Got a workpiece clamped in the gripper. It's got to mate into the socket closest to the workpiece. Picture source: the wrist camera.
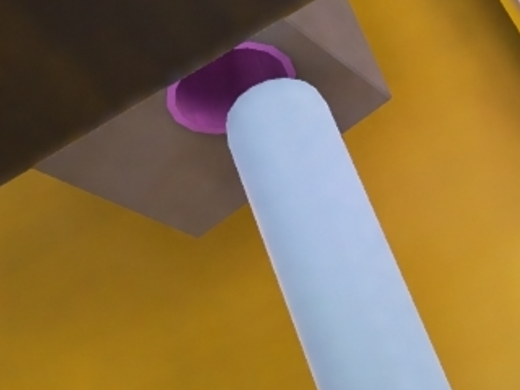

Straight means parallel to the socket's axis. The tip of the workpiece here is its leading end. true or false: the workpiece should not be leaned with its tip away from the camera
false
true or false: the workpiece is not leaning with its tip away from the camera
true
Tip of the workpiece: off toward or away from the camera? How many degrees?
Toward, 3°
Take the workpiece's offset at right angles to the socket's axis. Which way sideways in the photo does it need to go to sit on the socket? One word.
left
